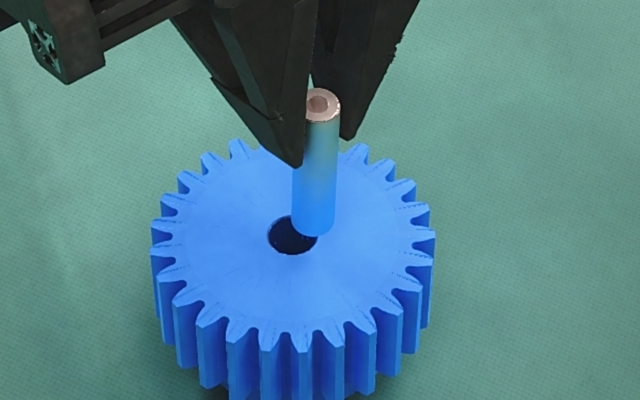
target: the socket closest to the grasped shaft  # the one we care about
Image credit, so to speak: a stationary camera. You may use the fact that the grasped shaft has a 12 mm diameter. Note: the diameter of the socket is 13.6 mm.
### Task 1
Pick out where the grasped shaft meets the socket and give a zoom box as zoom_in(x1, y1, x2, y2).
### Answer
zoom_in(180, 80, 380, 280)
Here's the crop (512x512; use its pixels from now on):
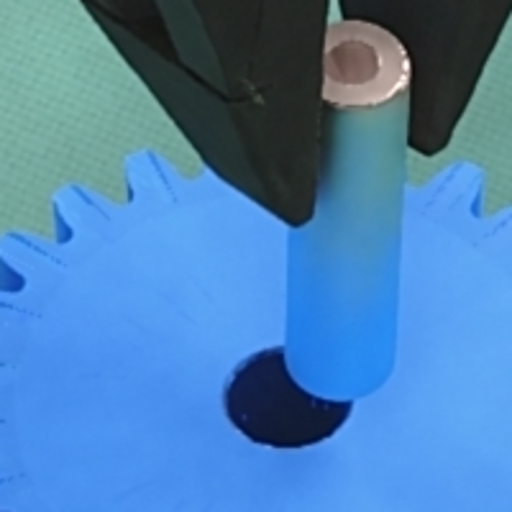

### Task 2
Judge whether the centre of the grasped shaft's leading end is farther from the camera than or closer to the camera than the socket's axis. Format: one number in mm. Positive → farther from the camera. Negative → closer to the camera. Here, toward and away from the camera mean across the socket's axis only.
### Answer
-3.5

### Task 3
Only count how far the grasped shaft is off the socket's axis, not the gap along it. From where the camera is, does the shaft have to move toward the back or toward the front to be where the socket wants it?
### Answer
back

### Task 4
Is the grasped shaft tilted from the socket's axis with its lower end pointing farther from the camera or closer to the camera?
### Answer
Farther

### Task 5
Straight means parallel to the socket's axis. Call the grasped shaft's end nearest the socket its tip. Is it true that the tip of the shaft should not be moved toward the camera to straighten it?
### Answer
No

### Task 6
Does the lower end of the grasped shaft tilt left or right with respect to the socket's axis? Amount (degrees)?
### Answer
Left, 1 degree
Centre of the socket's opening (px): [287, 397]
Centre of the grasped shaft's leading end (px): [340, 358]
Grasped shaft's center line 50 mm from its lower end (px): [351, 63]
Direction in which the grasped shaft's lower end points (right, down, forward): [-0.03, 0.60, 0.80]
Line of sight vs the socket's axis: 39 degrees
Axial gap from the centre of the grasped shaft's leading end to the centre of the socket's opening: 10.9 mm
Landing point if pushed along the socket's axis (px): [340, 421]
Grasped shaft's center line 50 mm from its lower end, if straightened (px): [339, 45]
